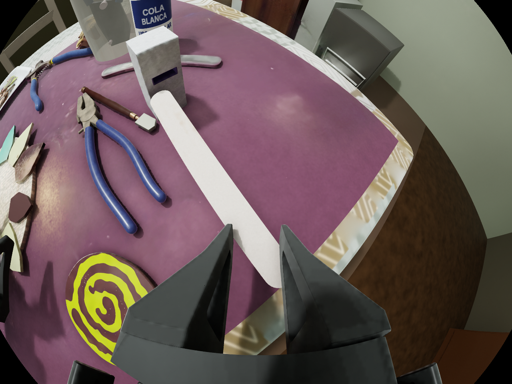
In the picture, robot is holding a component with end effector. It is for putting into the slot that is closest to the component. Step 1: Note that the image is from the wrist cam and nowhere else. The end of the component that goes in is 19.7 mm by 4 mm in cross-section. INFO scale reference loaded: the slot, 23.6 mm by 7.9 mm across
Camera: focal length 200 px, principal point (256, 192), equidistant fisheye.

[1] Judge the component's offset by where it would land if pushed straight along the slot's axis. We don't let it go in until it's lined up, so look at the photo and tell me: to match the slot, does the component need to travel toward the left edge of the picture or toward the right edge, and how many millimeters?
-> Toward the right edge, 15 mm
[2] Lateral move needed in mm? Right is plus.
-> 15 mm
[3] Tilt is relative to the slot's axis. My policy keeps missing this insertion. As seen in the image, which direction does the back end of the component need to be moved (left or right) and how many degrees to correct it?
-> Right, 4 degrees
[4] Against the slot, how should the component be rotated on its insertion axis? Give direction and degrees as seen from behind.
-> Clockwise 8°
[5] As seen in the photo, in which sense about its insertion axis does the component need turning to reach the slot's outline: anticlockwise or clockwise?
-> clockwise
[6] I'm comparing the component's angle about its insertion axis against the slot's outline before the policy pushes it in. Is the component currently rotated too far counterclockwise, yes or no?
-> Yes.
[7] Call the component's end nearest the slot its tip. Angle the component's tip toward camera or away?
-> toward
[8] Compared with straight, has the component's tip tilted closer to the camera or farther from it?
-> Farther from the camera.
